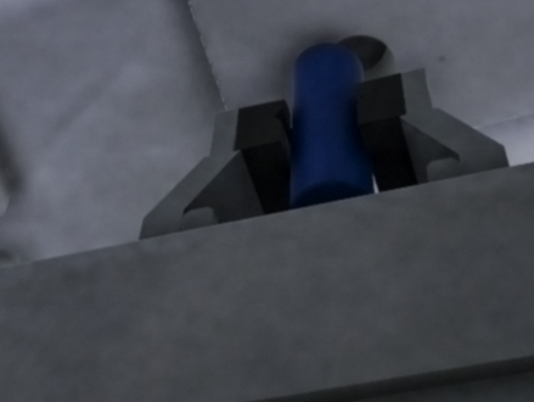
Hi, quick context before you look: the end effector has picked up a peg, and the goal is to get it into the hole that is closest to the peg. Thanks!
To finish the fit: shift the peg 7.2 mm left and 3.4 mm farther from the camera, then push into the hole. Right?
No. That move goes the wrong way. Swing the peg's rear end 4.7 deg right and 4.8 deg closer to the camera, pivoting on its leading end. Shift the peg 7.2 mm right and 3.4 mm farther from the camera. Then guide it straight in.
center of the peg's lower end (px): (327, 71)
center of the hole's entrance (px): (358, 68)
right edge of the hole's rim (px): (394, 61)
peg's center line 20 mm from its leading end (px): (329, 123)
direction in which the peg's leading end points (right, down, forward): [0.05, -0.48, 0.87]
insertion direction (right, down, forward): [-0.02, -0.39, 0.92]
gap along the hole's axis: 4.8 mm
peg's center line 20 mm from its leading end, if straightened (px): (335, 116)
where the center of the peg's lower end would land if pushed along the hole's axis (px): (325, 62)
